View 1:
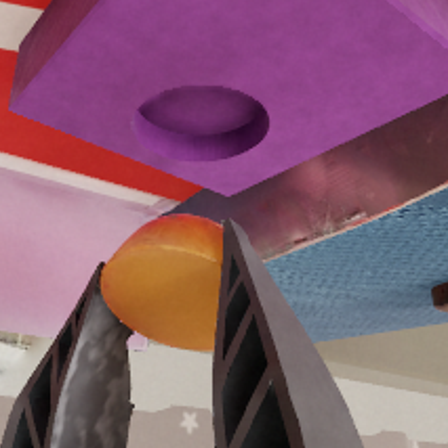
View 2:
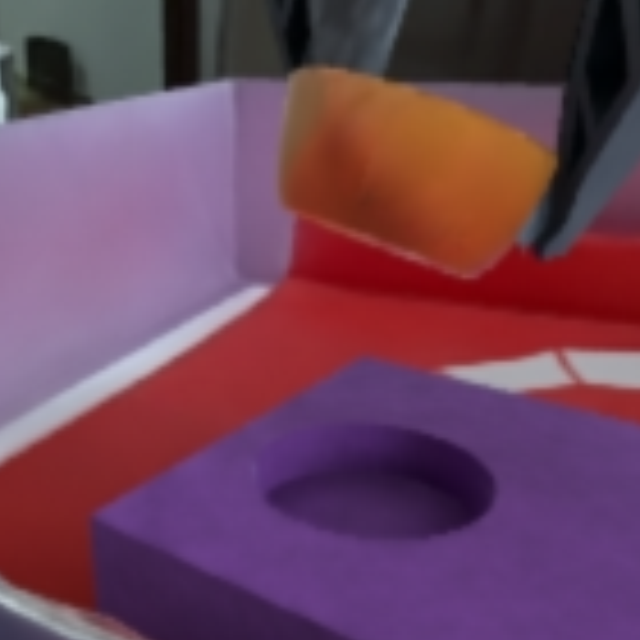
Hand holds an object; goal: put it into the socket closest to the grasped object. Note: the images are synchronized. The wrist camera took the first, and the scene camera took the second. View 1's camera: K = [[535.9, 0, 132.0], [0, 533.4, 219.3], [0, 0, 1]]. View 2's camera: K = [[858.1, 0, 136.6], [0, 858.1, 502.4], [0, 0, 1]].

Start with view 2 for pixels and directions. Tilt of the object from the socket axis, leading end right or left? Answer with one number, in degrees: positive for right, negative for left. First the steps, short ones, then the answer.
Leading end at (374, 242)
10 mm back along its center line: (405, 172)
If it were straight, that would be at (382, 168)
The difference has a component of 23.6 px right
At about 7.46 px/mm, that's 23.6 / 7.46 = 3.2 mm
Its rear end leans asin(3.2 / 10) = 19° that way, so its leading end points left
Answer: -19

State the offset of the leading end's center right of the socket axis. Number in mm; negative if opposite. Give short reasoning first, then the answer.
Leading end at (374, 242), socket at (370, 474)
Gap along the axis ≈ 37.4 mm
Pushed straight in, it lands at (350, 470)
Its miss has a component of 20.2 px left
Scale that way ≈ 6.24 px/mm
Offset = 20.2 / 6.24 = 3.2 mm
Answer: -3.2

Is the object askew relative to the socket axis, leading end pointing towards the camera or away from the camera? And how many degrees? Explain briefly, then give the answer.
If it were straight, the object would be seen about 76° from end-on
It's seen about 92° from end-on
Its rear end leans 92 - 76 = 16° away from the camera, so its leading end points towards the camera
Answer: towards, 16°

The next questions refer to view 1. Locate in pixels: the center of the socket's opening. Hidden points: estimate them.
(199, 127)

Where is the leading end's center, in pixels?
(191, 254)

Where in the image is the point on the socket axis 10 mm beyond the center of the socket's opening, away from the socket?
(199, 158)

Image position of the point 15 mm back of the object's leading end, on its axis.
(178, 299)

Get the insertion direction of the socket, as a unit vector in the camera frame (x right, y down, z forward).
[0.06, -0.92, 0.40]

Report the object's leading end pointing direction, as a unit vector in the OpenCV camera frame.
[0.28, -0.68, 0.67]

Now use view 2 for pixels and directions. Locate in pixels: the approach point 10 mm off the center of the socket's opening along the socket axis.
(377, 419)

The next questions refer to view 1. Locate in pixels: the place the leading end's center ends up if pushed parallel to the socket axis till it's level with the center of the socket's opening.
(193, 133)

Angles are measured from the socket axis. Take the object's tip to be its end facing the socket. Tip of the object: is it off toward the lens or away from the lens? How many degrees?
Away from the lens, 22°

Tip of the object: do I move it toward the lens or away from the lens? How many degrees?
Toward the lens, 22°
